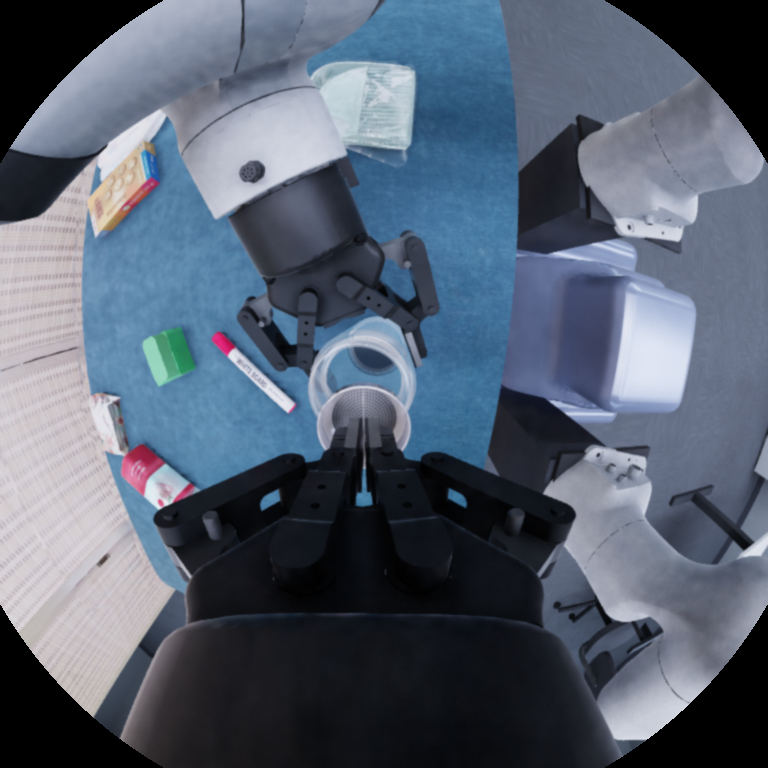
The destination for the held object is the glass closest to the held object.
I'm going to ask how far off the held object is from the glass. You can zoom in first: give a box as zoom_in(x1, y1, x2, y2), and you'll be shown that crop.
zoom_in(280, 320, 480, 520)
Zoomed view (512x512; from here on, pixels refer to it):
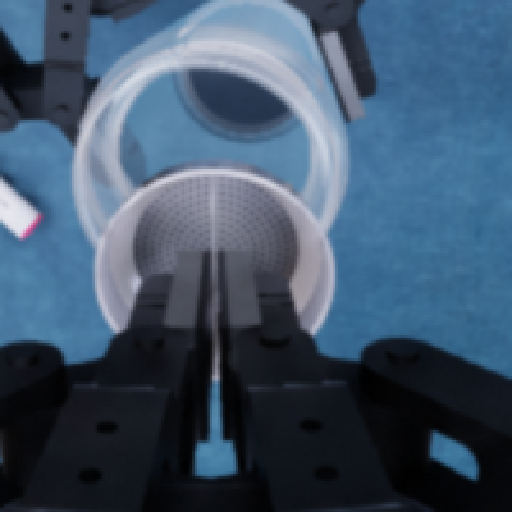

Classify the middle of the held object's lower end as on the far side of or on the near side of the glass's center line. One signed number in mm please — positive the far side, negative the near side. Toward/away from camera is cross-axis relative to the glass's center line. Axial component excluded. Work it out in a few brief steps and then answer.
Leading end at (215, 251), glass at (201, 189)
Gap along the axis ≈ 5.7 mm
Pushed straight in, it lands at (218, 242)
Its miss has a component of 45.9 px to the far side
Scale that way ≈ 4.06 px/mm
Offset = 45.9 / 4.06 = 11.3 mm
So: 11.3

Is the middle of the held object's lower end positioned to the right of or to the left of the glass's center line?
Right

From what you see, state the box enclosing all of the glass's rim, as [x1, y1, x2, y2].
[83, 70, 323, 298]

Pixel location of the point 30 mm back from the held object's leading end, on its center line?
(212, 321)

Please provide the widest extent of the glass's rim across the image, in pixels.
241 px

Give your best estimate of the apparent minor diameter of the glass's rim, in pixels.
225 px

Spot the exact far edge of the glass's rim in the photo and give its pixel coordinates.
(169, 293)

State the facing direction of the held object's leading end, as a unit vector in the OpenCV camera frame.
[-0.04, -0.34, 0.94]

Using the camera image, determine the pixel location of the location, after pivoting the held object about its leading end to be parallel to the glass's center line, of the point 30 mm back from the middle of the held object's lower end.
(200, 311)
